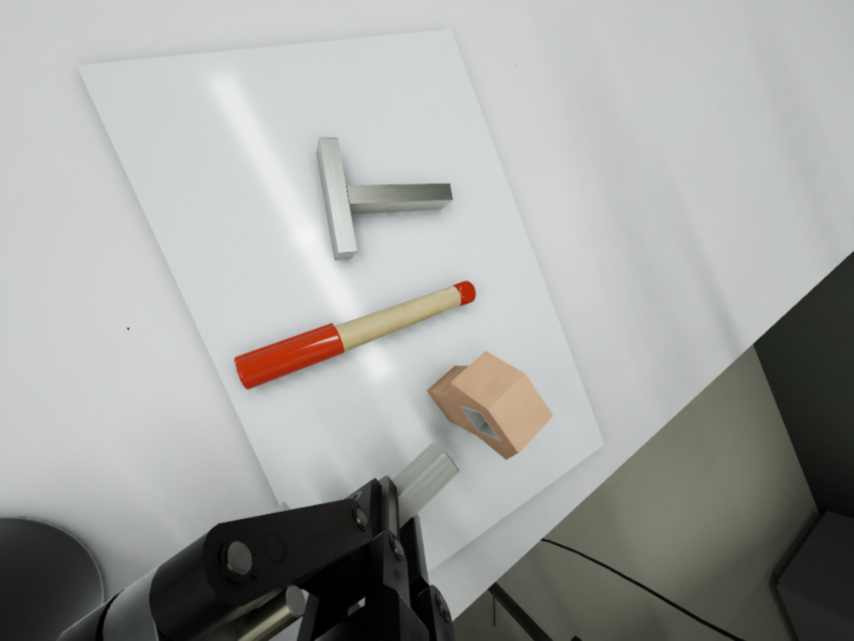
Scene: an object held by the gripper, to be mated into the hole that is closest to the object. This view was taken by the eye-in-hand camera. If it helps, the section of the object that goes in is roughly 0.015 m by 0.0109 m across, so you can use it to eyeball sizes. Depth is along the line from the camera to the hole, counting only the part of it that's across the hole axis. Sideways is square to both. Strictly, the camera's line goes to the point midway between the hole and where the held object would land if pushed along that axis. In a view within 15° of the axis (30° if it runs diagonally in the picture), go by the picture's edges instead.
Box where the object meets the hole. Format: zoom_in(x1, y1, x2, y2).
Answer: zoom_in(390, 370, 570, 550)
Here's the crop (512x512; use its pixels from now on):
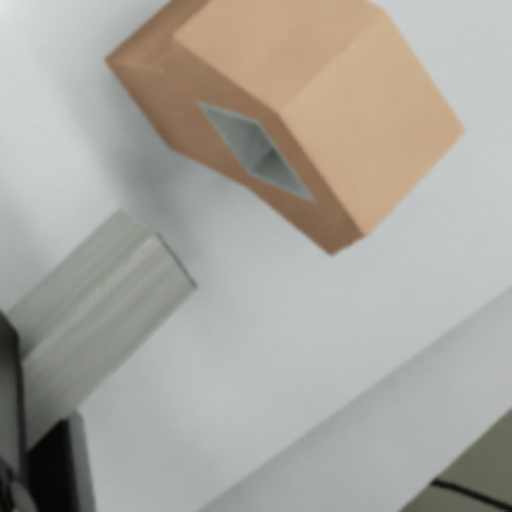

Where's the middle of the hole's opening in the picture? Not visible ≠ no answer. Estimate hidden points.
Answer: (253, 149)

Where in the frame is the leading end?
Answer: (158, 245)

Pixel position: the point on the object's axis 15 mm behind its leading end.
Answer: (84, 316)

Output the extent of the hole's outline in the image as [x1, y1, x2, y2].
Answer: [202, 106, 308, 196]

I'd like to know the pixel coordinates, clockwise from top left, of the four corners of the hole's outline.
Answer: (202, 106), (257, 124), (308, 196), (249, 171)

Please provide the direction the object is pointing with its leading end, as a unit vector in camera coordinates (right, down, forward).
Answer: [0.75, -0.58, 0.32]

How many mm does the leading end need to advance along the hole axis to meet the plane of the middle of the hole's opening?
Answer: 22.6 mm

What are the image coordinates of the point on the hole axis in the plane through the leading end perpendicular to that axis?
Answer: (153, 246)

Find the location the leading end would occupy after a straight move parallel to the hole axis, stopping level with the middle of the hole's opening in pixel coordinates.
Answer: (260, 145)

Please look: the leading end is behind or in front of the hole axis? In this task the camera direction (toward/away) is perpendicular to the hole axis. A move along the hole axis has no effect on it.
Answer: in front

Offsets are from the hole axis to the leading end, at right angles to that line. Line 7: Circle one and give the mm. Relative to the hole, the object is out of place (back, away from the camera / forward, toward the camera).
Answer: Forward, toward the camera, 4.7 mm
